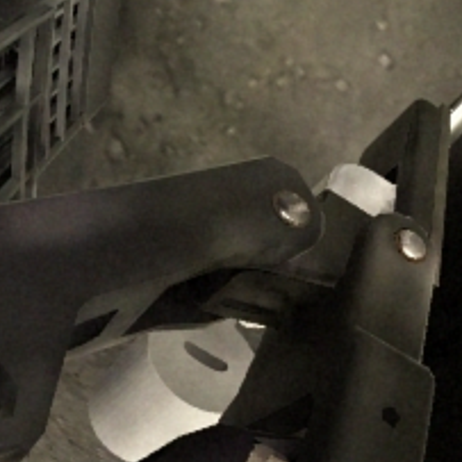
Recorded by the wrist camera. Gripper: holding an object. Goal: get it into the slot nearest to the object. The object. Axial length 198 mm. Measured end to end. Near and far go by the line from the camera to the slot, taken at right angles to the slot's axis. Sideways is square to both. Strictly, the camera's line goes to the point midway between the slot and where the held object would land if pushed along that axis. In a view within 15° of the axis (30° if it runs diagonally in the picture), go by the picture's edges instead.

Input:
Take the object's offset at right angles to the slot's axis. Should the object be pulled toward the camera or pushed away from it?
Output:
pulled

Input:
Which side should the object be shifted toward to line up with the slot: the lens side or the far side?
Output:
the lens side

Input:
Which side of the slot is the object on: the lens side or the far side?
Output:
the far side
